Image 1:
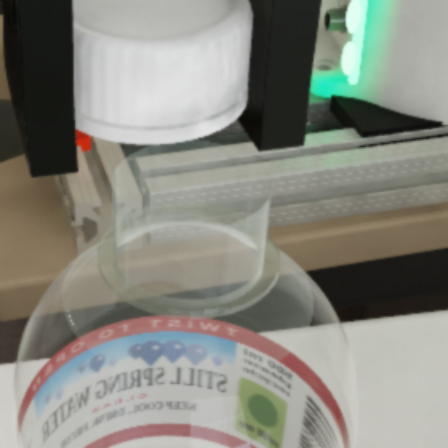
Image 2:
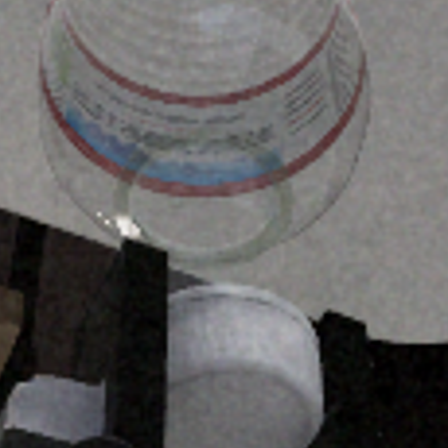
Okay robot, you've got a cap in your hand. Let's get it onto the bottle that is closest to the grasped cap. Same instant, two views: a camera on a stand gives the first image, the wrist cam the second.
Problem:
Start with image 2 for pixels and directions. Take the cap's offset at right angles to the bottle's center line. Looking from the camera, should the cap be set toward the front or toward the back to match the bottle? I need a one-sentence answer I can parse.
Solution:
It should be set toward the front.

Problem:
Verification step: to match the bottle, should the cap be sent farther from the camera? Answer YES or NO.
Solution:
NO

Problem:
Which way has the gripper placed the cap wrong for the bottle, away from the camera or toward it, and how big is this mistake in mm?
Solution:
Away from the camera, 7.1 mm.

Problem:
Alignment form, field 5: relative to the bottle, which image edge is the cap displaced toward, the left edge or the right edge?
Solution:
Right edge

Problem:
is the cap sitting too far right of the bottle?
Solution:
yes

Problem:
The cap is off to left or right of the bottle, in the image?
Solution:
Right
